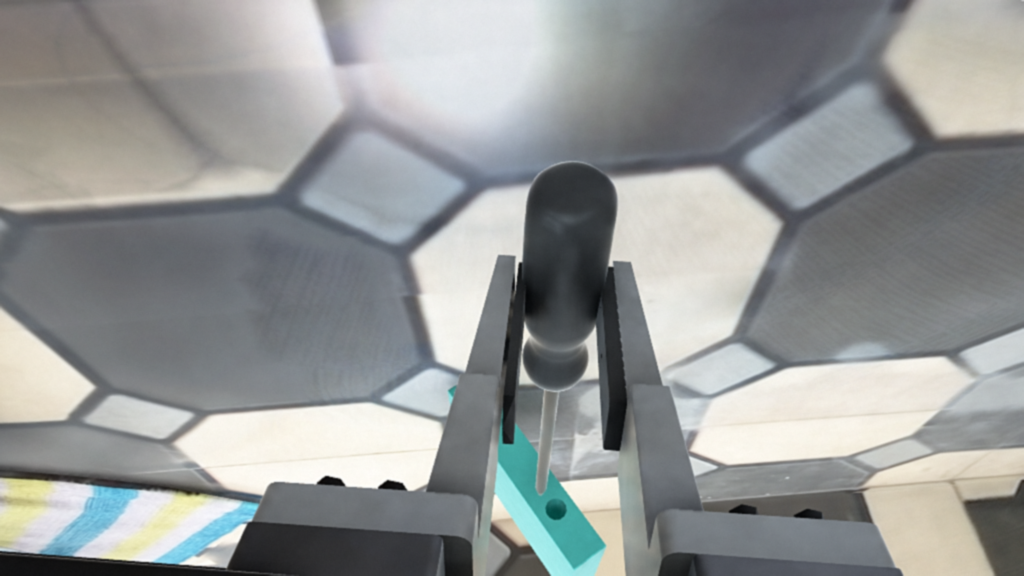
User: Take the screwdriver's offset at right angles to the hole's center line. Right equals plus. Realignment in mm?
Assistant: 7.1 mm

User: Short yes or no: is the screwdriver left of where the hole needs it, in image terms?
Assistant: Yes

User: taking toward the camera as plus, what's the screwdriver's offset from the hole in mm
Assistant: +2.0 mm

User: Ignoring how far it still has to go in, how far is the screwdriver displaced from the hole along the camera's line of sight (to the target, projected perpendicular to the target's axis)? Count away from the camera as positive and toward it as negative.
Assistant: -2.0 mm

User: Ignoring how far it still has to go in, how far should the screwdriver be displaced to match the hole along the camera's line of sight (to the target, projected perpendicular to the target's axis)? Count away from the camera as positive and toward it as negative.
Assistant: +2.0 mm
